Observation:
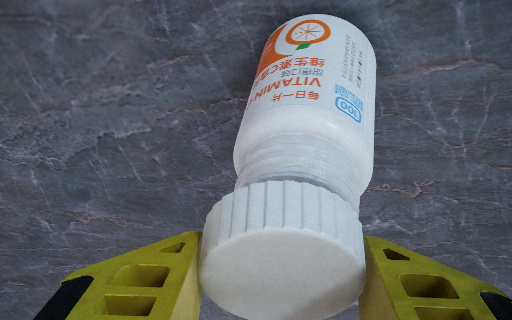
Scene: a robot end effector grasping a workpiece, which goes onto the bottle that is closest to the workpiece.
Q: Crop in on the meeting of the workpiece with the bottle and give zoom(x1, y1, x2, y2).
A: zoom(120, 40, 400, 320)
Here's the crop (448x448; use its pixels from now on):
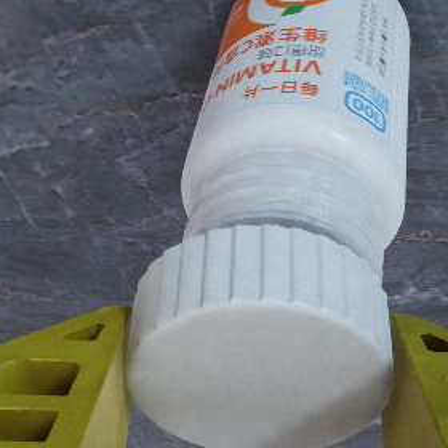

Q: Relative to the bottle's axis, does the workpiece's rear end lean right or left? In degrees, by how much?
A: Right, 7°

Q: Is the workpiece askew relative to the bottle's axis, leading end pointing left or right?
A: Left

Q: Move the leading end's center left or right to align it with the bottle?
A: Right

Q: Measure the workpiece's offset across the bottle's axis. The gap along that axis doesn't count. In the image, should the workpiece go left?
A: No

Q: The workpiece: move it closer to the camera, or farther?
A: Farther

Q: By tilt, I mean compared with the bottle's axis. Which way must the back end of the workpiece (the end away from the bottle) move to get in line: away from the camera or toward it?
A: Away from the camera

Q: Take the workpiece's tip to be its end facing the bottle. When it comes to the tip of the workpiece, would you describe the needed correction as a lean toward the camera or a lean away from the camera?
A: Toward

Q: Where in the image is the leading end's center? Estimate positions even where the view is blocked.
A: (260, 312)

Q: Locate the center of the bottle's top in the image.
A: (276, 285)

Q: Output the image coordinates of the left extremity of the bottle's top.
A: (177, 267)

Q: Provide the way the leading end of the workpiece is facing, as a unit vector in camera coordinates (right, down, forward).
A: [0.05, -0.69, 0.73]

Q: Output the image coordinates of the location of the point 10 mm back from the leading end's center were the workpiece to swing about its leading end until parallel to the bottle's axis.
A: (251, 362)

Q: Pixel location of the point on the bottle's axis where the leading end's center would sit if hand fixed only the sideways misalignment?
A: (268, 334)

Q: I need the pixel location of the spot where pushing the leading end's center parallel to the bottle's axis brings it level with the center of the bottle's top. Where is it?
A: (268, 263)
